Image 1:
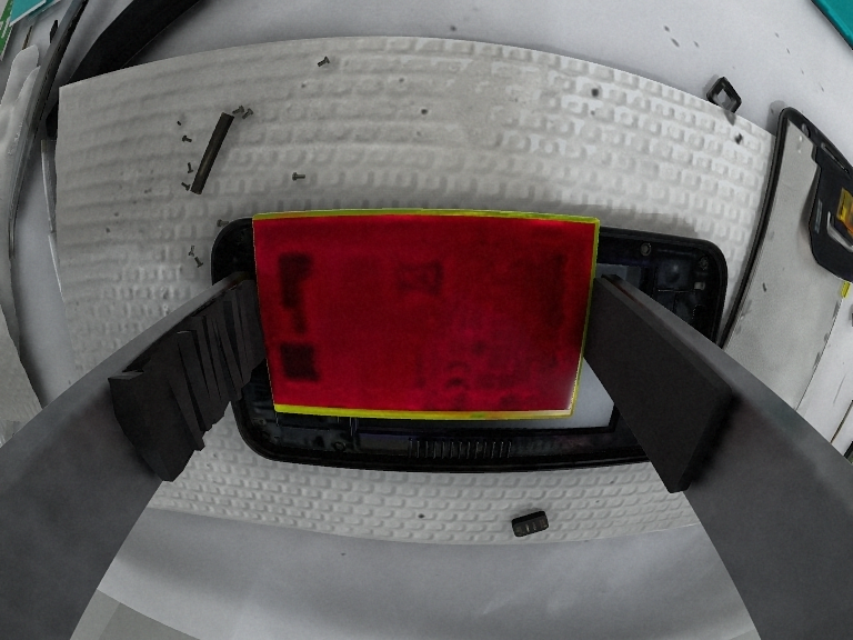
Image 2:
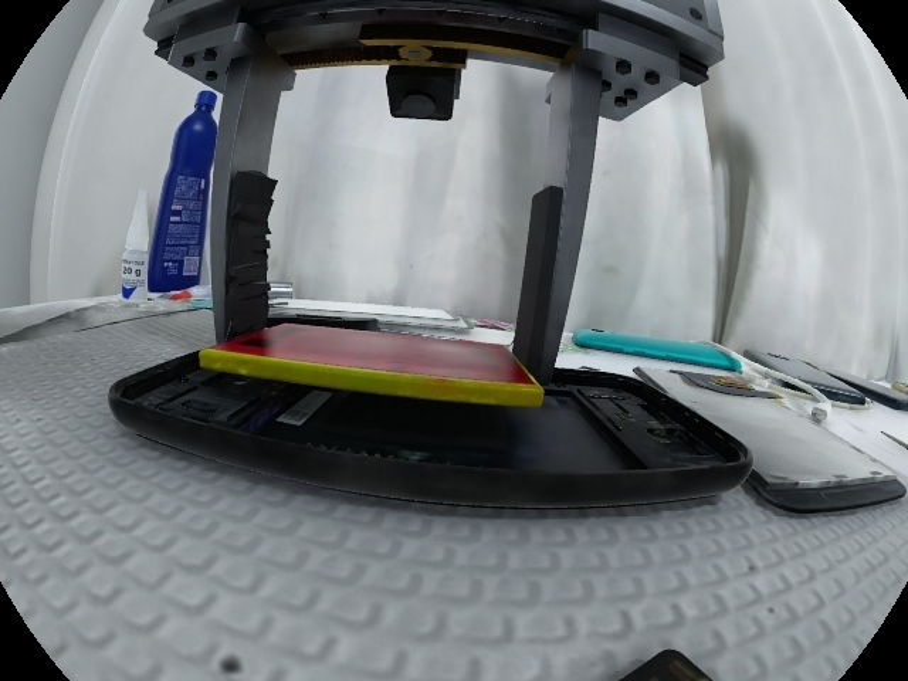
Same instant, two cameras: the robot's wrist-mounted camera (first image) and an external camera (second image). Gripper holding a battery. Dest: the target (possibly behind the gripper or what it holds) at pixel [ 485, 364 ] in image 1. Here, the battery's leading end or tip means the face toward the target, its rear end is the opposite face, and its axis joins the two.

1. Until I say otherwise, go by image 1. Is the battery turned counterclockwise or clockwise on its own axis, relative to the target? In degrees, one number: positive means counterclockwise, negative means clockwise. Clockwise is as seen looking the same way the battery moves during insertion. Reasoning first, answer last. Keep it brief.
Across its leading end, its midline runs from (267, 316) to (583, 320)
Matched to the target, that would run from (266, 314) to (582, 322)
So it's rolled about 1° counterclockwise
=> 1

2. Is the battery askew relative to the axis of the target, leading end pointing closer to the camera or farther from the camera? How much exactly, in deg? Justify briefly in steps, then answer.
Leading end at (424, 318)
10 mm back along its center line: (423, 333)
If it were straight, that would be at (423, 333)
The difference has a component of 0.2 px closer to the camera
At about 4.62 px/mm, that's 0.2 / 4.62 = 0.0 mm
Its rear end leans asin(0.0 / 10) = 0° that way
=> 0°

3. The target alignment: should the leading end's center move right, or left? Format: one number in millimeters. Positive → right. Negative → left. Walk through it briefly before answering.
Leading end at (424, 318), target at (485, 364)
Gap along the axis ≈ 1.5 mm
Pushed straight in, it lands at (424, 316)
Its miss has a component of 53.5 px left
Scale that way ≈ 4.21 px/mm
Offset = 53.5 / 4.21 = 12.7 mm
=> 12.7

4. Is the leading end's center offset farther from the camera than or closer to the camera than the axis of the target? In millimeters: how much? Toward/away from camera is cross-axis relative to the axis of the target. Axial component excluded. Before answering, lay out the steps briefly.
Image 1: leading end at (424, 318), target at (485, 364)
Image 2: leading end at (375, 363), target at (429, 388)
Let g be the gap along the axis, d the offset away from image 1's camera, and s the offset to the right in image 1
s ≈ -12.7 mm
In image 1 it looks -14.2 mm out along the axis: 0.44 g + 0.89 d + 0.14 s = -14.2
In image 2 it looks 5.3 mm out along the axis: 0.95 g - 0.31 d + 0.05 s = 5.3
Solving: g = 1.5 mm, d = -14.7 mm
=> Closer, 14.7 mm

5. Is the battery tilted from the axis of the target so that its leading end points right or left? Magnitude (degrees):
0°
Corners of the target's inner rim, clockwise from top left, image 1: (207, 226), (732, 249), (677, 456), (244, 455)
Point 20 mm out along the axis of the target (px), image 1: (498, 407)
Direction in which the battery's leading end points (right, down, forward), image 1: [0.01, -0.31, 0.95]
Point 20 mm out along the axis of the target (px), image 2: (437, 301)
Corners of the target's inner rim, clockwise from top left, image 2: (93, 389), (246, 335), (630, 374), (769, 458)
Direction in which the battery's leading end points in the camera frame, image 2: [-0.10, 0.98, 0.17]
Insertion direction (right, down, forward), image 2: [-0.10, 0.98, 0.17]
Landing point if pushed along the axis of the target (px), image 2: (375, 368)
